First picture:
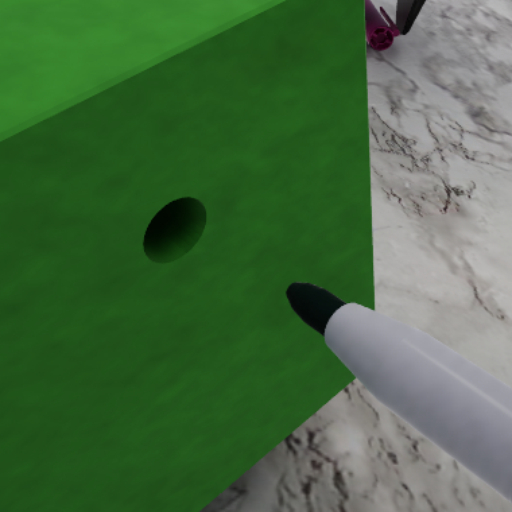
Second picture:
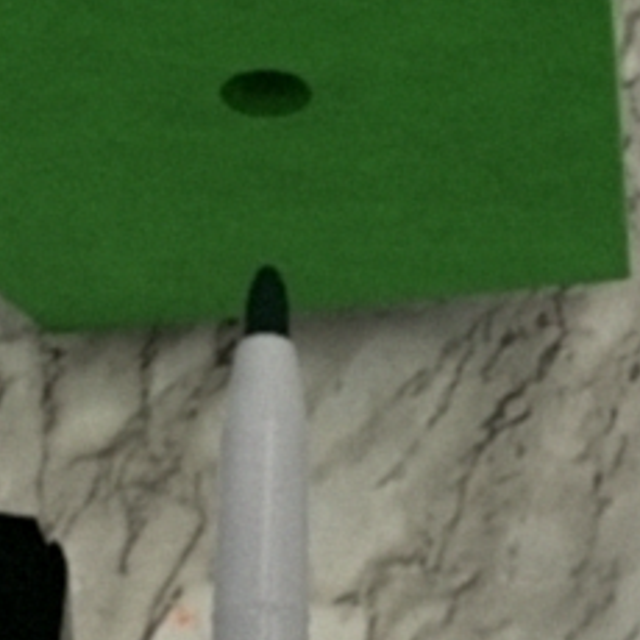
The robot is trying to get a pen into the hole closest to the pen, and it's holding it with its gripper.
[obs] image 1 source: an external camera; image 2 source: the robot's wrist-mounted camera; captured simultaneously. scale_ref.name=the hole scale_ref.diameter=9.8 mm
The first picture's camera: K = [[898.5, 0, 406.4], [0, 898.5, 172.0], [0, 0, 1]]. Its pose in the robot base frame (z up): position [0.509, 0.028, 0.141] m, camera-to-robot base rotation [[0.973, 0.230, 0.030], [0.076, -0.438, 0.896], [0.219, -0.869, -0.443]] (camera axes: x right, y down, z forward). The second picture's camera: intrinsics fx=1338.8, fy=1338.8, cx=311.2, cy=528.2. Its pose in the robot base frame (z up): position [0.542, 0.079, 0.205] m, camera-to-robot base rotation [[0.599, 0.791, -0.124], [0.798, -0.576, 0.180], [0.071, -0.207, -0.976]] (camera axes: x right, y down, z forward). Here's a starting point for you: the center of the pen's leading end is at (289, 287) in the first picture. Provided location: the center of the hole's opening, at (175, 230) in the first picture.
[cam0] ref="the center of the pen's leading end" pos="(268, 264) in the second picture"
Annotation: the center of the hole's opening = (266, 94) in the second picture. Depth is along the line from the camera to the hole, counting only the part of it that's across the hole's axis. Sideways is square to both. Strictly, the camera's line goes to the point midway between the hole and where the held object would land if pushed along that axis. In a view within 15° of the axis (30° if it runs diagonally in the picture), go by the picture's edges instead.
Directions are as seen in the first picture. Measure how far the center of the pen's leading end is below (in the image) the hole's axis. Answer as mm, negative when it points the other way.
-3.0

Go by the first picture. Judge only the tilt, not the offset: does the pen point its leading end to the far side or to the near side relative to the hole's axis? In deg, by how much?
3° to the far side

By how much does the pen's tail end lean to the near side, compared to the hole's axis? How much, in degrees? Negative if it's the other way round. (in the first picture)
3

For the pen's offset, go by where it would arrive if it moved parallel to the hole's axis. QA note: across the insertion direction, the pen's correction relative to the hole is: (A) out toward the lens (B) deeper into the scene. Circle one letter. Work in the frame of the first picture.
B

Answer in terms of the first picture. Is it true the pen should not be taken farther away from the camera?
No

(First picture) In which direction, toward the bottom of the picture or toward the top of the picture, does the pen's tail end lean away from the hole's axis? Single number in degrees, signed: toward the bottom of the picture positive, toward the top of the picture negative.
-2

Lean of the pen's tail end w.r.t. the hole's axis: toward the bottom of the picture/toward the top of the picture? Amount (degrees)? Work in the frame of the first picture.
2° up
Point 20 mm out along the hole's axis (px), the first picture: (277, 311)
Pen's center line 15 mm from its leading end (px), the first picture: (382, 352)
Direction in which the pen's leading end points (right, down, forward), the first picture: [-0.73, -0.39, 0.55]
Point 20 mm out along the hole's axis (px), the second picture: (264, 272)
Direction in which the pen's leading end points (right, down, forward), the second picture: [0.01, -0.96, 0.27]
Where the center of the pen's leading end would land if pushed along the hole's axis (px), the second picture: (269, 74)
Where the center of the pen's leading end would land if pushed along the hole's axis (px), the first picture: (180, 203)
